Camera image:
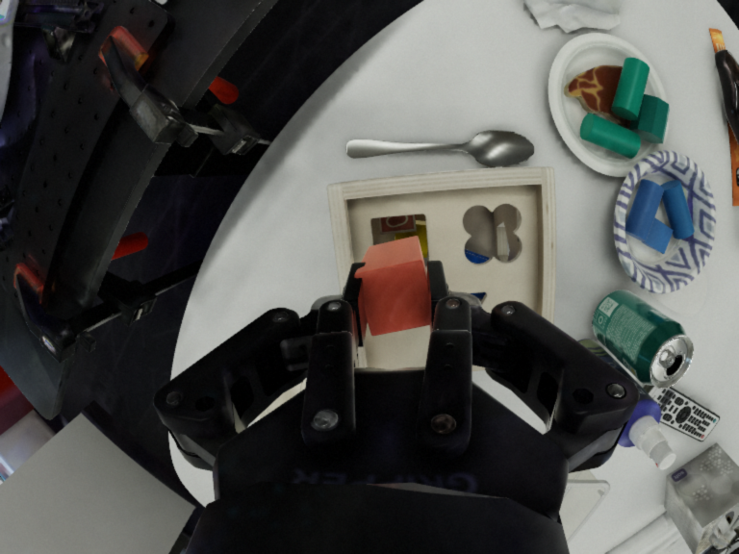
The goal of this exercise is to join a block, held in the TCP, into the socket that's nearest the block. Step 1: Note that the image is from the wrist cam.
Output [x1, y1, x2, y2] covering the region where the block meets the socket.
[340, 210, 470, 340]
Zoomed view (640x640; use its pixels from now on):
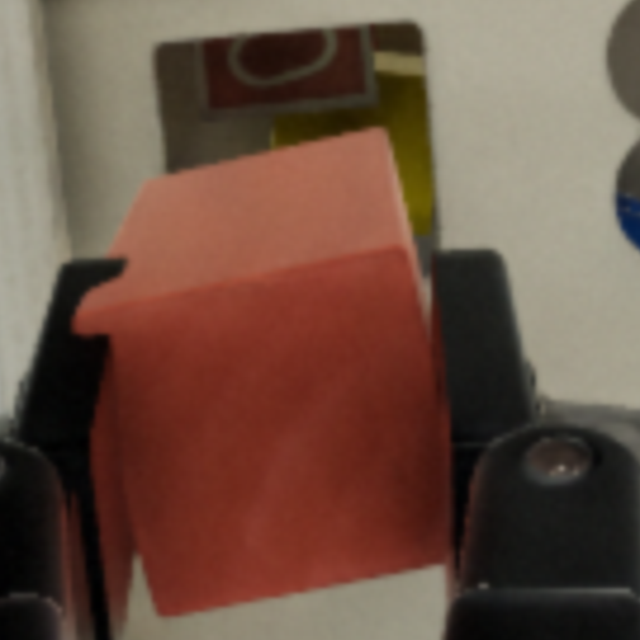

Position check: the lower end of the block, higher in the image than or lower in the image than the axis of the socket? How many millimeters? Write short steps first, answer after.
Leading end at (292, 270), socket at (298, 164)
Gap along the axis ≈ 26.7 mm
Pushed straight in, it lands at (292, 222)
Its miss has a component of 57.3 px down in the image
Scale that way ≈ 7.57 px/mm
Offset = 57.3 / 7.57 = 7.6 mm
Answer: 7.6 mm lower

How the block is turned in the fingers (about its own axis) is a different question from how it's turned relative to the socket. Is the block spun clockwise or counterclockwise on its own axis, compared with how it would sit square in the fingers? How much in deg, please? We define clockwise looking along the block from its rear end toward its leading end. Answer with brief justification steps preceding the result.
Across its leading end, its midline runs from (172, 298) to (414, 242)
Square in the fingers, that would run from (168, 275) to (417, 266)
So it's rolled about 11° counterclockwise
Answer: 11° counterclockwise

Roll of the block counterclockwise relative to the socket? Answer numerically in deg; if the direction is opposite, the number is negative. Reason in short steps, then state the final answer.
Across its leading end, its midline runs from (172, 298) to (414, 242)
Matched to the socket, that would run from (169, 280) to (417, 261)
So it's rolled about 9° counterclockwise
Answer: 9

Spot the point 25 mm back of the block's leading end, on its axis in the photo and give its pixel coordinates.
(286, 329)

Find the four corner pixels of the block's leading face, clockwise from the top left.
(140, 180), (385, 122), (441, 360), (203, 413)

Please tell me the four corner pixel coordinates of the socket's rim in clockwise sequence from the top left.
(149, 43), (422, 18), (443, 284), (178, 306)

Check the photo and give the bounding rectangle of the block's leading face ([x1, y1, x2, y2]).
[140, 122, 441, 413]

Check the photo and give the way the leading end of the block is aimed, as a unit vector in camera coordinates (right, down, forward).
[0.10, -0.27, 0.96]

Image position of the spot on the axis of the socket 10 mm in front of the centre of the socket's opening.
(299, 179)

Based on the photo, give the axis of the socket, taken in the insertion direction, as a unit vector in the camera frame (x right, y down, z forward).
[0.08, -0.27, 0.96]
